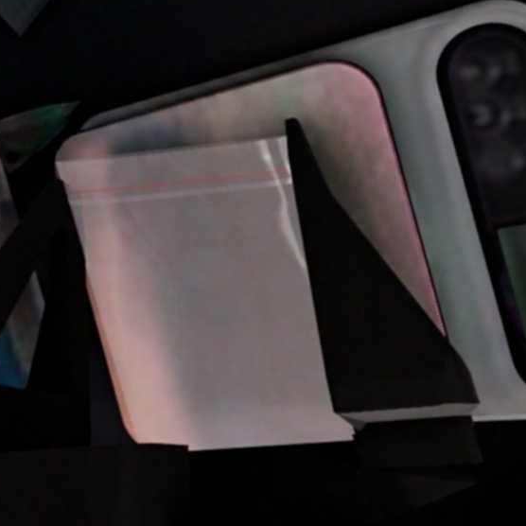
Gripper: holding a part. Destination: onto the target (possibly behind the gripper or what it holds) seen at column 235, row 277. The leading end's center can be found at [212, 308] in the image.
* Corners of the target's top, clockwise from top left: [43, 140], [369, 47], [478, 451], [130, 456]
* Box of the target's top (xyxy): [43, 47, 478, 456]
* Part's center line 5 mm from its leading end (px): [208, 317]
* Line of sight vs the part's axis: 32°
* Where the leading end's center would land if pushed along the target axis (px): [226, 287]
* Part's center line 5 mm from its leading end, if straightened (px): [207, 316]
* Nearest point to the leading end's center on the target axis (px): [222, 298]
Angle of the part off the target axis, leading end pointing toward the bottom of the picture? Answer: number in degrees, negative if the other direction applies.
-1
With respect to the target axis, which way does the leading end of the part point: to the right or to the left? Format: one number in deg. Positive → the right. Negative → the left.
-4
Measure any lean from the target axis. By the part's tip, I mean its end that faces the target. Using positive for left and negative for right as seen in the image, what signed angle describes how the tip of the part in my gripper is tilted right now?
4°
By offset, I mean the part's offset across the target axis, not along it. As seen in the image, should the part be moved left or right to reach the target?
Right
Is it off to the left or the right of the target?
left
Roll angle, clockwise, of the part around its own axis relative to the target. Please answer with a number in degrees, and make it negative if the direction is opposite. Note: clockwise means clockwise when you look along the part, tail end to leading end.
1
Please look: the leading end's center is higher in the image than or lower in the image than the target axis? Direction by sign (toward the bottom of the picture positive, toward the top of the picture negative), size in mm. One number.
4
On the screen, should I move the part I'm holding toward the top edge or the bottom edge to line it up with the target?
top
